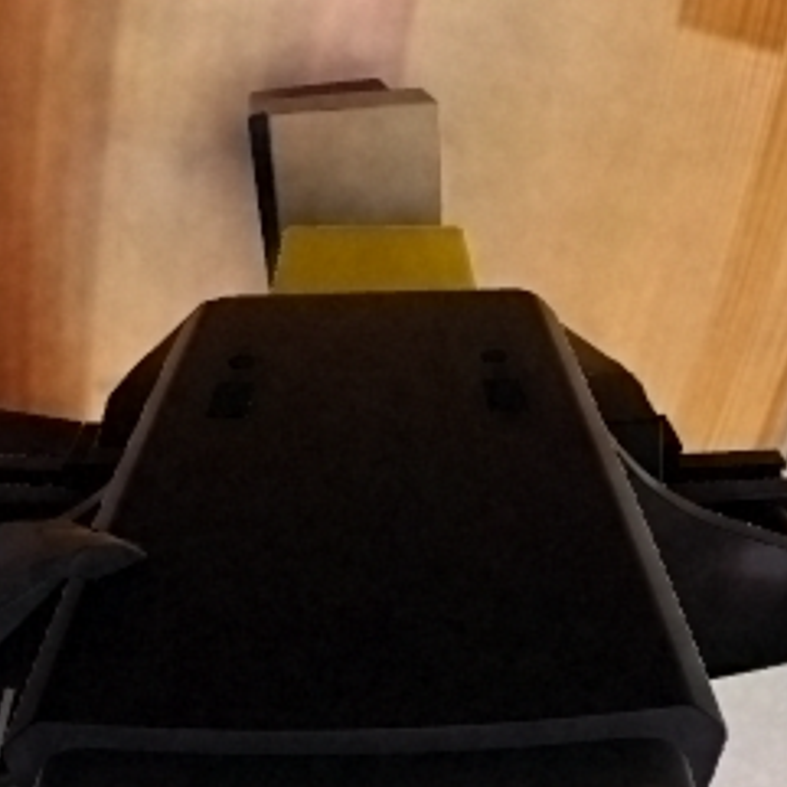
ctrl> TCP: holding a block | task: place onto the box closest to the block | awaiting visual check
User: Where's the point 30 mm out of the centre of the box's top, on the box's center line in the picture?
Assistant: (389, 348)

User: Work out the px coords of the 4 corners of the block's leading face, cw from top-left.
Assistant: (283, 224), (464, 223), (456, 385), (292, 386)

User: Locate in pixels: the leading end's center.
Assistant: (374, 308)

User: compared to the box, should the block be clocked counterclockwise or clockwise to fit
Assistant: counterclockwise

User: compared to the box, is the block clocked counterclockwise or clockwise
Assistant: clockwise

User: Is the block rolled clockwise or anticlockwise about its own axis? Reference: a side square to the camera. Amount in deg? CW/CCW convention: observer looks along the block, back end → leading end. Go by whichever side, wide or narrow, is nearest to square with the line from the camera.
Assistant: Clockwise, 0.3°

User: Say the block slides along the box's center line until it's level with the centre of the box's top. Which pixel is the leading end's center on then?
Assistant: (363, 276)

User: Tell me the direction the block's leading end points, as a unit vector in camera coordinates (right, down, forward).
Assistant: [-0.03, -0.50, 0.87]

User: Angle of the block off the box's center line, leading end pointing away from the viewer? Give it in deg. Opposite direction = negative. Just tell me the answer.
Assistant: -3.6

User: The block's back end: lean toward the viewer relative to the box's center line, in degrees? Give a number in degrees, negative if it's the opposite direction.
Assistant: -3.6

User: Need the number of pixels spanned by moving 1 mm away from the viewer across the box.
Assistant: 5.3

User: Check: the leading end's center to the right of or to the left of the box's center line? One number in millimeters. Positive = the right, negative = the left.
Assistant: -0.2

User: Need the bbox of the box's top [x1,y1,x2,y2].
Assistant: [266, 100, 449, 432]

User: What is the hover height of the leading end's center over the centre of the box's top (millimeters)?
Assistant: 14.8 mm

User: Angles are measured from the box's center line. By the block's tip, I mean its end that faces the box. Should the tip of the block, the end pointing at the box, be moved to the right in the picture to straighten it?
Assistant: No

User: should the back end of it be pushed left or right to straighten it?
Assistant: right
